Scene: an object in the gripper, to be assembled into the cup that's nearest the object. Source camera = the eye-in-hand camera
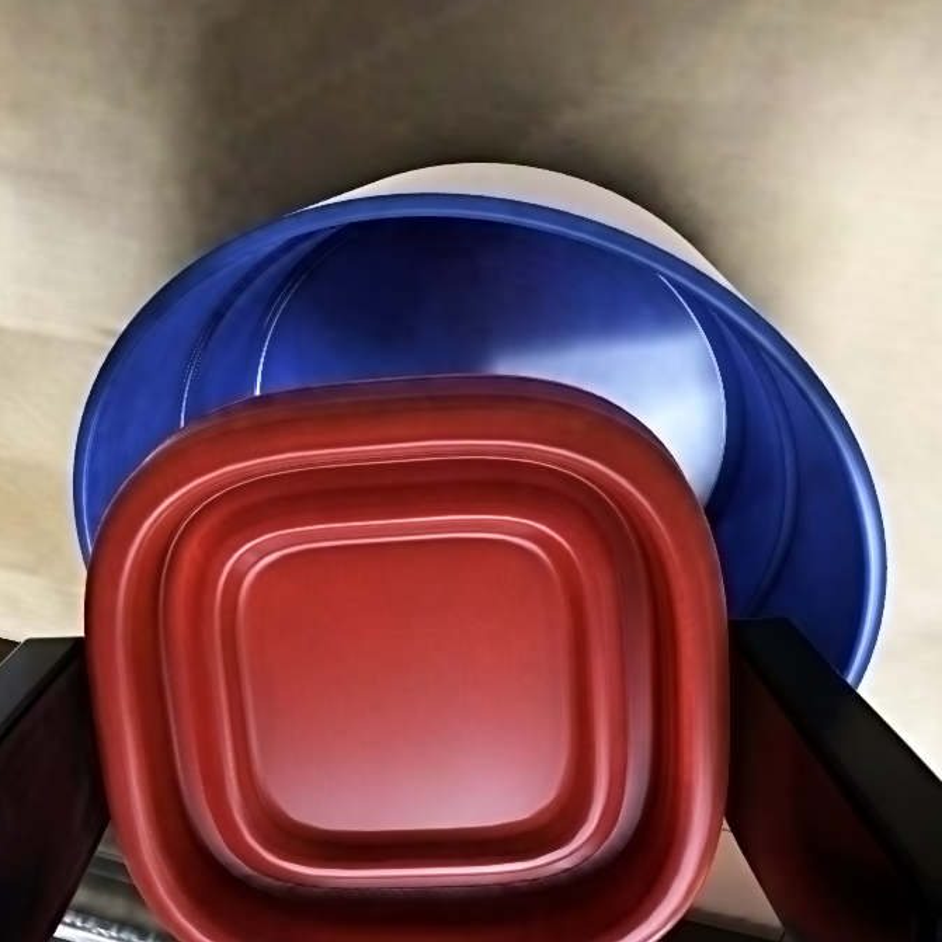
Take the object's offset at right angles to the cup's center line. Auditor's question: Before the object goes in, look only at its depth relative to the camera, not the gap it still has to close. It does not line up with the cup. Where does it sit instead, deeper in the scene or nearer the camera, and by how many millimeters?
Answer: Nearer the camera, 1.2 mm
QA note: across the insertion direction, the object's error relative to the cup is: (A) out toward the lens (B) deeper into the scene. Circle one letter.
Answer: A
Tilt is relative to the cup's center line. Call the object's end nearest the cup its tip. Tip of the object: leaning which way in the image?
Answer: Left
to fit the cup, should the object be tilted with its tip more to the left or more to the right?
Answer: right
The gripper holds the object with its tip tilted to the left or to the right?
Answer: The tip is tilted to the left.
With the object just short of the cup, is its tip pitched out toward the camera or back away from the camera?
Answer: Back away from the camera
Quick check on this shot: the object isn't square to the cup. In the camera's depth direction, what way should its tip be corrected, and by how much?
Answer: Toward the camera, 19°
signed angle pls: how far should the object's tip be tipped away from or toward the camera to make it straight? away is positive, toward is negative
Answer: -19°
